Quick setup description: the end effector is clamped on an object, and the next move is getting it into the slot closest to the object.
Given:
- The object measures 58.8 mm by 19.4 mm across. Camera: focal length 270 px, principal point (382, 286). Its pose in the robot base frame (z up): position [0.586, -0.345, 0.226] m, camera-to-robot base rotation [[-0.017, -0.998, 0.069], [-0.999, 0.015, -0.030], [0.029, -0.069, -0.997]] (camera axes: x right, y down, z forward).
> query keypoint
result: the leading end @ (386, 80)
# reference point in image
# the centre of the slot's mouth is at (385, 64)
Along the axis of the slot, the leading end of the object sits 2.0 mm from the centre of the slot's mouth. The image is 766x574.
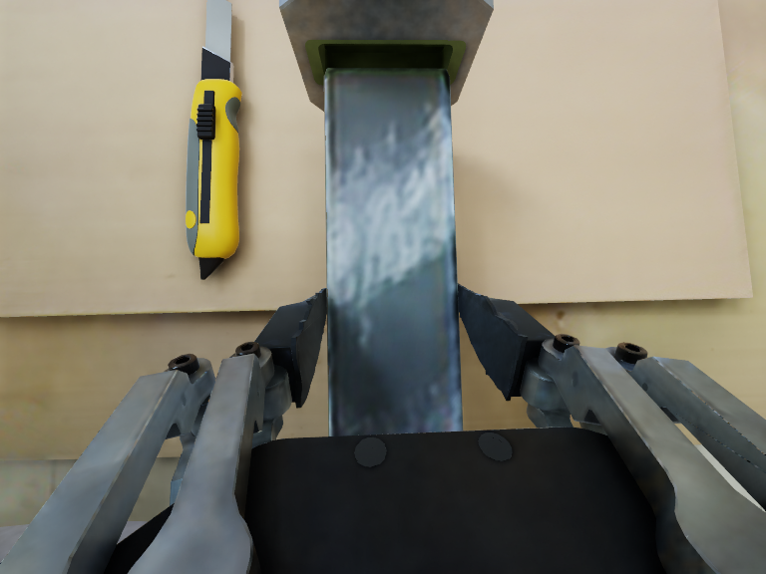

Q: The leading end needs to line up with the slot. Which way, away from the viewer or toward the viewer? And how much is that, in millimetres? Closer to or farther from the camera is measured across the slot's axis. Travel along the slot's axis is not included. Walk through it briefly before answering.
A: Leading end at (386, 80), slot at (385, 64)
Gap along the axis ≈ 2.0 mm
Pushed straight in, it lands at (386, 76)
Its miss has a component of 12.0 px away from the viewer
Scale that way ≈ 1.8 px/mm
Offset = 12.0 / 1.8 = 6.7 mm
=> toward, 6.7 mm
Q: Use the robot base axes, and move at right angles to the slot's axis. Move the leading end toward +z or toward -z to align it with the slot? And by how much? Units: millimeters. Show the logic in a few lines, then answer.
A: Move to the right ≈ -0.3 mm, along [0.00, -1.00, 0.06]
Move away from the viewer ≈ -6.6 mm, along [0.00, -0.06, -1.00]
z: -0.3 × 0.06 + -6.6 × -1.0 = 6.6 mm
=> +z, 6.6 mm
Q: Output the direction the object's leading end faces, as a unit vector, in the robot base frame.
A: [1.00, 0.01, 0.02]
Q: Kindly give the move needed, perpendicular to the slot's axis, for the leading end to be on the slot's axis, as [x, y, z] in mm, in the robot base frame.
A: [0.0, 0.6, 6.6]
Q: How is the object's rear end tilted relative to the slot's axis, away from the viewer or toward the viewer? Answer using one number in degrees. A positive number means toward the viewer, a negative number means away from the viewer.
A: -1
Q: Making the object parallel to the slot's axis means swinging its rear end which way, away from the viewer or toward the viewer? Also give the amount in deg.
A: toward, 1°
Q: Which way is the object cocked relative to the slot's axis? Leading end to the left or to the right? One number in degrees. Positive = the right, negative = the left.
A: 0
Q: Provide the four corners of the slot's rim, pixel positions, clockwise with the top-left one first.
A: (316, 43), (454, 44), (443, 82), (325, 82)
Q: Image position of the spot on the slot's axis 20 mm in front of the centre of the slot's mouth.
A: (386, 105)
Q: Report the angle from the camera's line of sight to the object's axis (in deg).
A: 50°
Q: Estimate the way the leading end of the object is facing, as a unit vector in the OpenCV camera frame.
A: [-0.02, -1.00, 0.05]
